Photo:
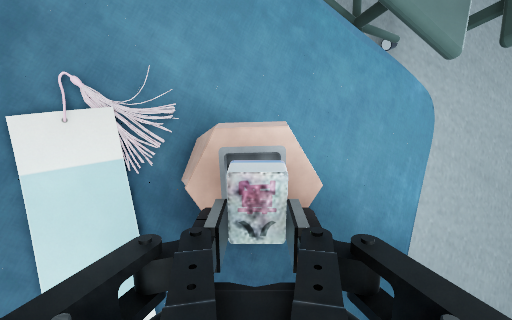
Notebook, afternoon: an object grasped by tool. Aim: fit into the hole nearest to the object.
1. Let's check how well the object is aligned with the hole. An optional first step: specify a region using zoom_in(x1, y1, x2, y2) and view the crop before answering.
zoom_in(190, 100, 330, 240)
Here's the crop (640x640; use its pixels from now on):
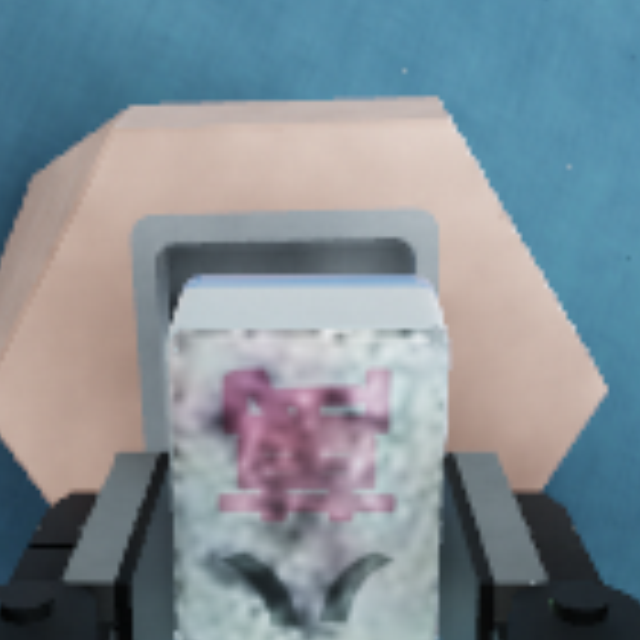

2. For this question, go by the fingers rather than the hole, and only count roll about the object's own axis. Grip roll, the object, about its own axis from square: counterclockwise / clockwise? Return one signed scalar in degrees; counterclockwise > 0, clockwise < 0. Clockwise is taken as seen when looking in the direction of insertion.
0

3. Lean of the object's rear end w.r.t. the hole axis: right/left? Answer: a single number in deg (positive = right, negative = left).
0

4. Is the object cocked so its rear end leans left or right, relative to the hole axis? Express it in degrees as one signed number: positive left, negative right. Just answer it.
0

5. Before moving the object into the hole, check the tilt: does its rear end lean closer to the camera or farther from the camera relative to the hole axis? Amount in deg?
0 degrees

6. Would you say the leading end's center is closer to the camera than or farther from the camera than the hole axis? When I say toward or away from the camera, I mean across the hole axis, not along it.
Closer

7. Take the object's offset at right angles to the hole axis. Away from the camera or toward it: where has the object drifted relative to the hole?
Toward it

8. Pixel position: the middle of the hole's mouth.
[289, 397]

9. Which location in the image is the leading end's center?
[308, 429]

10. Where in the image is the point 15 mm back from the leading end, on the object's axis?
[307, 478]

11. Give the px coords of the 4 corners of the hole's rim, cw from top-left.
[153, 243], [415, 237], [416, 540], [173, 544]

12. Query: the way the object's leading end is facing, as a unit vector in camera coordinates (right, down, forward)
[0.01, -0.28, 0.96]

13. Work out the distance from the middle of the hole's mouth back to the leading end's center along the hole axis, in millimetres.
22

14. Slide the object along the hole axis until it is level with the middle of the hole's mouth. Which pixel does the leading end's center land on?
[309, 369]
